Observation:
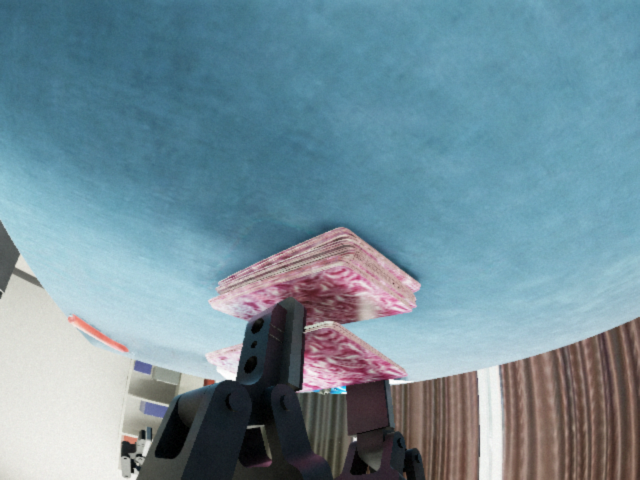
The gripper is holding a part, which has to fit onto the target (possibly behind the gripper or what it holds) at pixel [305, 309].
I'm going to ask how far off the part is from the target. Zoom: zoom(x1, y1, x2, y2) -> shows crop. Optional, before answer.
zoom(160, 150, 490, 480)
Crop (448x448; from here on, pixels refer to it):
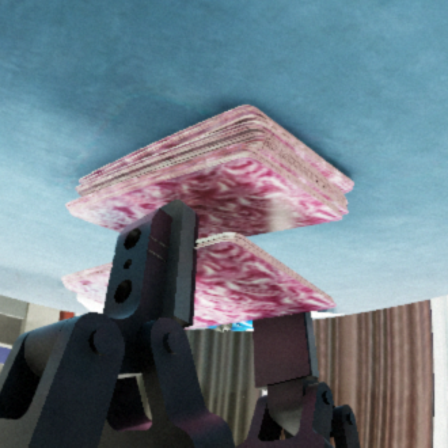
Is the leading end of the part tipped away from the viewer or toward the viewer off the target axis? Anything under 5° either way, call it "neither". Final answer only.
Away
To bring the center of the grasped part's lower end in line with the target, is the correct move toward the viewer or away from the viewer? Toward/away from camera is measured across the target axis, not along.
Toward
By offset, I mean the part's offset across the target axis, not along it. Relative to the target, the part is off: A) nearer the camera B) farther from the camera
B
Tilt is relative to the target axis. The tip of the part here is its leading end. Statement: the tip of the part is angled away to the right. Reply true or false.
true
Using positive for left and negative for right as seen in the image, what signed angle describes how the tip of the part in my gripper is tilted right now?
-5°
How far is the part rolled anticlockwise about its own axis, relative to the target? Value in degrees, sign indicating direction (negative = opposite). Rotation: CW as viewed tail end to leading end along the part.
+1
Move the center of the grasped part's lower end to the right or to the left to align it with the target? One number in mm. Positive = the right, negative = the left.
-0.4
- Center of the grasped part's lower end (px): (192, 290)
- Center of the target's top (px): (196, 217)
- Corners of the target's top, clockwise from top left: (62, 210), (247, 150), (347, 216), (170, 251)
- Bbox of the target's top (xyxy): [62, 150, 347, 251]
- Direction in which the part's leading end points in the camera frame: [0.13, -0.72, 0.69]
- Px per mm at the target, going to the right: 2.8
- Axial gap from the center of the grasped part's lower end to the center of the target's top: 25.2 mm
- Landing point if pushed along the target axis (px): (197, 224)
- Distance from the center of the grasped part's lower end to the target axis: 8.5 mm
